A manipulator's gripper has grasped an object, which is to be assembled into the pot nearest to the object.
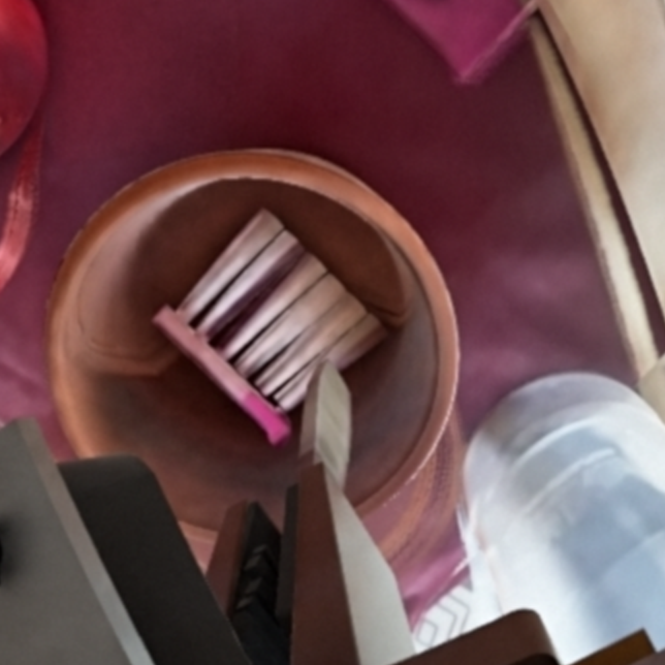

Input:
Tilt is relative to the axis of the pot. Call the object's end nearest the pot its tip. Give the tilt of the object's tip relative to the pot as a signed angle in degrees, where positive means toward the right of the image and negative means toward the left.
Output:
+2.7°
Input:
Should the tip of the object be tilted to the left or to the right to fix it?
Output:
The tip should be tilted to the left.
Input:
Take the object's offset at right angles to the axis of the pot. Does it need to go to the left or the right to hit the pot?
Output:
left
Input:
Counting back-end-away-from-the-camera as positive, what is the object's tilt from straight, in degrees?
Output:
-2.4 degrees
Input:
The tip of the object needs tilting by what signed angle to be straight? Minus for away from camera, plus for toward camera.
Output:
+2.4°
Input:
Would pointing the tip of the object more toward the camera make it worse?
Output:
No
